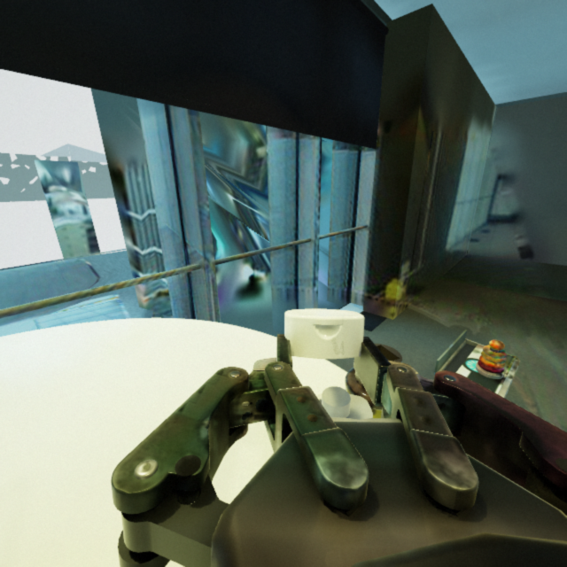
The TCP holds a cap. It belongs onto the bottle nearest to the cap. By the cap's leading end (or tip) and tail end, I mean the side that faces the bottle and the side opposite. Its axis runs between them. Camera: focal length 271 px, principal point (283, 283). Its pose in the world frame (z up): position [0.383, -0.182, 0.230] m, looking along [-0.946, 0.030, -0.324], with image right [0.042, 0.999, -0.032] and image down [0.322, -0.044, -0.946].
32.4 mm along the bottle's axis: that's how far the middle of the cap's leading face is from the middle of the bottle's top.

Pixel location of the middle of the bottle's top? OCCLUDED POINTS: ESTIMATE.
(336, 396)

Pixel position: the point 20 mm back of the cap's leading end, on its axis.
(323, 318)

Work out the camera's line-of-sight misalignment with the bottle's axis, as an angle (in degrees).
49°

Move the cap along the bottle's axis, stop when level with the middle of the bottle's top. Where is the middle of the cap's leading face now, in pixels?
(321, 394)

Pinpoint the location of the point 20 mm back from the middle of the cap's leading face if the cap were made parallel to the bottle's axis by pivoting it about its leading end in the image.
(323, 321)

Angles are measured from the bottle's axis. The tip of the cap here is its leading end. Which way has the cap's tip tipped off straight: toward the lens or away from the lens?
Toward the lens, by 16°.

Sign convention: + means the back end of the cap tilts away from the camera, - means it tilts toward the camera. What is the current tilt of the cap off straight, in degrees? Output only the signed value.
+16

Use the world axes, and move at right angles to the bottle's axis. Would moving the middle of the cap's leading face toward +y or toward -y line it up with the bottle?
+y

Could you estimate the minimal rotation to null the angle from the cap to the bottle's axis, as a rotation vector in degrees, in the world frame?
[4, 15, 0]

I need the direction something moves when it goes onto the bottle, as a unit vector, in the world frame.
[0.00, 0.00, -1.00]

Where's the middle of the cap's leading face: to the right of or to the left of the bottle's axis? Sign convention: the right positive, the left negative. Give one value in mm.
-9.0
